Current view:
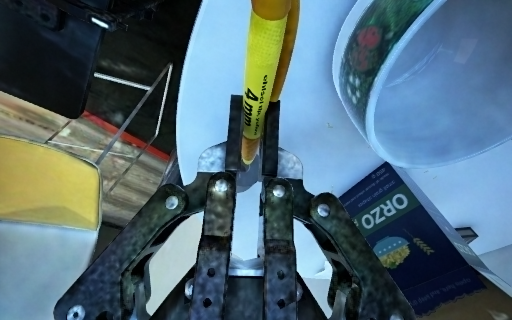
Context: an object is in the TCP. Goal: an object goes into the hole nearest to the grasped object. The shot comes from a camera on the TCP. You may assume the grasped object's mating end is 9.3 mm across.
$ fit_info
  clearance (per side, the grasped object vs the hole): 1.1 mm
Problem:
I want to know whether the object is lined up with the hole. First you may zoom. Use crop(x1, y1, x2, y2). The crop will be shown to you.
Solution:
crop(190, 100, 290, 200)
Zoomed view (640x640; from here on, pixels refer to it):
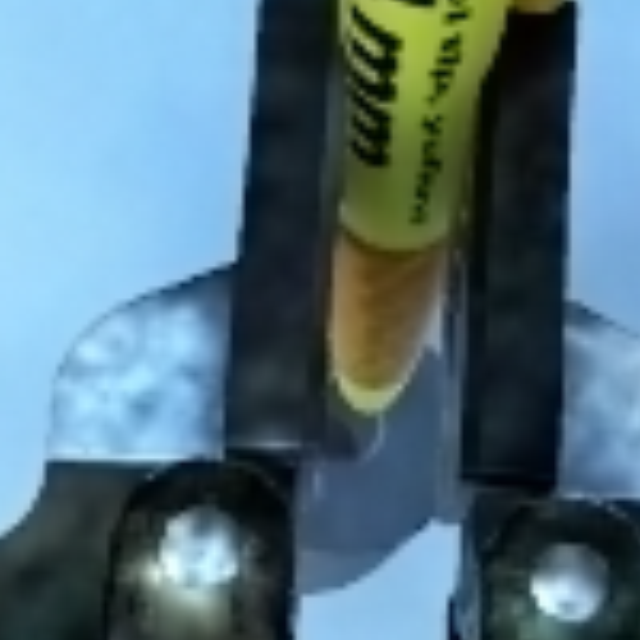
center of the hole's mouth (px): (337, 421)
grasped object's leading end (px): (368, 394)
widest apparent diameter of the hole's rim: 86 px
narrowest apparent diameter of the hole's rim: 79 px
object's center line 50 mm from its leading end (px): (395, 198)
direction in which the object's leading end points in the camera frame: [-0.08, 0.36, 0.93]
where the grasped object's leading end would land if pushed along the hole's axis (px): (336, 437)
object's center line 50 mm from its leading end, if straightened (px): (500, 217)

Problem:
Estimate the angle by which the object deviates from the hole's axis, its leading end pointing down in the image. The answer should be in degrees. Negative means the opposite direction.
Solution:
1

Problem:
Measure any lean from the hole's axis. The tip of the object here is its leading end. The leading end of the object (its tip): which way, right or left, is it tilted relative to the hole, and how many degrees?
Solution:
Right, 11°

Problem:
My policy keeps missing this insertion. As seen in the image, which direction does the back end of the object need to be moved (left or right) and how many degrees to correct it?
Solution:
Right, 11 degrees

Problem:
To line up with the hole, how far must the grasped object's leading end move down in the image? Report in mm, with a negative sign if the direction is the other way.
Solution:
-2.3

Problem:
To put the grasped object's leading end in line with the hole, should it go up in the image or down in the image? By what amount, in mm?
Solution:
up, 2.3 mm
